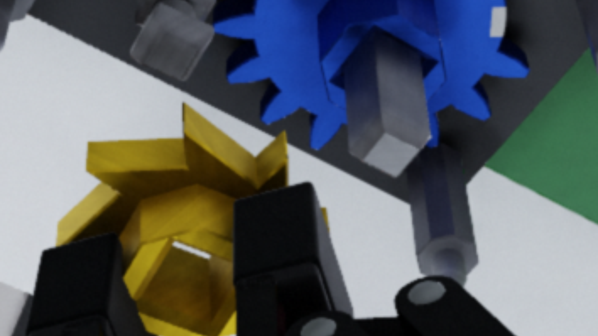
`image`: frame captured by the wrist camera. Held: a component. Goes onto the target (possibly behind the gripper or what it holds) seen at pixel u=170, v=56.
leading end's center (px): (191, 213)
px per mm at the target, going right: 8.1
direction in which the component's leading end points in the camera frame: [0.00, -0.61, 0.79]
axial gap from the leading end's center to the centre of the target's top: 19.3 mm
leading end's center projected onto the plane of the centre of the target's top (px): (197, 119)
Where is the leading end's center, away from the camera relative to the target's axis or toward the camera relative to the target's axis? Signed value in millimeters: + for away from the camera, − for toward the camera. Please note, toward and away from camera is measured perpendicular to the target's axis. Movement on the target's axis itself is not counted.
9.1
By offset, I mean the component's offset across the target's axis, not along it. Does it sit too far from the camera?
Yes.
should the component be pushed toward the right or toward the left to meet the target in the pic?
toward the left
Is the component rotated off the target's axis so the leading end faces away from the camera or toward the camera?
away
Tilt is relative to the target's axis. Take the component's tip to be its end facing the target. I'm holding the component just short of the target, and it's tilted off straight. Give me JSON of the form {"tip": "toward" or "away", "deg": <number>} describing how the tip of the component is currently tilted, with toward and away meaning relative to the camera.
{"tip": "away", "deg": 2}
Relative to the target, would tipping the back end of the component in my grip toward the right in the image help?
No
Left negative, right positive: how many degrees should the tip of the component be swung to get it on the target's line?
3°
